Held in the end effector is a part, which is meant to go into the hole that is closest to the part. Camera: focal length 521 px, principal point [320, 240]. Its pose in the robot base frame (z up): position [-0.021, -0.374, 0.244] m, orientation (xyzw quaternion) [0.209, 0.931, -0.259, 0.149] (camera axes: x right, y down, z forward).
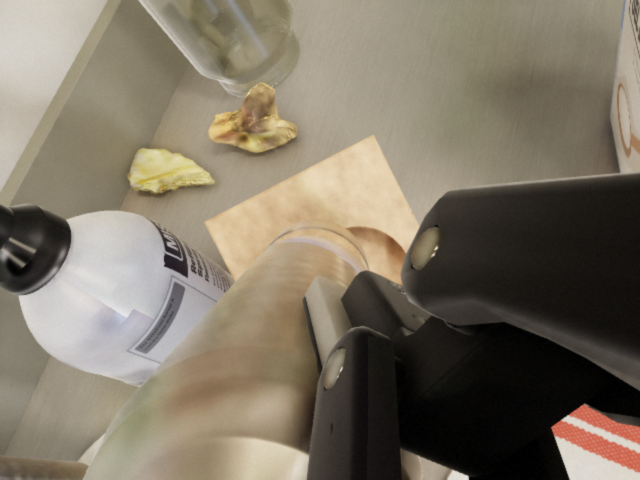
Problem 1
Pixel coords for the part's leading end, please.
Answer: [316, 270]

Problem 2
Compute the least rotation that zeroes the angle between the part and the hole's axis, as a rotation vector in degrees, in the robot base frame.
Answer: [3, 3, -2]

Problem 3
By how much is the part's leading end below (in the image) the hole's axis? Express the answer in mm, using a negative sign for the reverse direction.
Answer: -6.3

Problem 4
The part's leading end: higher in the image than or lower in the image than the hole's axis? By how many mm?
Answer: 6.3 mm higher

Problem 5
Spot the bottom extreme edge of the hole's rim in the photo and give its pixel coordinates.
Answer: [358, 330]

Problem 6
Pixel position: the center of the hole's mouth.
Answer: [359, 279]

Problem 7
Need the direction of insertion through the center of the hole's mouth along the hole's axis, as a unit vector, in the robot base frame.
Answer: [0.00, -0.60, -0.80]

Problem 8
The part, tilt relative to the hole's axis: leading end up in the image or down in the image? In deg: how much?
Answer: 1° up

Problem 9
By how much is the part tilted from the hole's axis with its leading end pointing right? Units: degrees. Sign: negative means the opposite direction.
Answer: -5

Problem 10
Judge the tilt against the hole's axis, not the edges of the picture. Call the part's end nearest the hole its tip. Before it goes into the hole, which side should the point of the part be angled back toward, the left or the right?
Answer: It should be angled back toward the right.

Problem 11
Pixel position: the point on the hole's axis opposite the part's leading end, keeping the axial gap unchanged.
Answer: [358, 283]

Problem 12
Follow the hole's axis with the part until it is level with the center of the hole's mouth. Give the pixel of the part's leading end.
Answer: [318, 266]

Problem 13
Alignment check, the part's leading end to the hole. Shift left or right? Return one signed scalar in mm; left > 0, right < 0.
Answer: -22.0

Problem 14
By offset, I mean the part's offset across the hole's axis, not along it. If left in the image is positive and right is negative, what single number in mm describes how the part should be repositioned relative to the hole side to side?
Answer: -22.0 mm

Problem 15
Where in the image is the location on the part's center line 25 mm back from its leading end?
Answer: [313, 280]

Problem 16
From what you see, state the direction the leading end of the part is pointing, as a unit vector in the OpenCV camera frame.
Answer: [0.04, -0.14, 0.99]
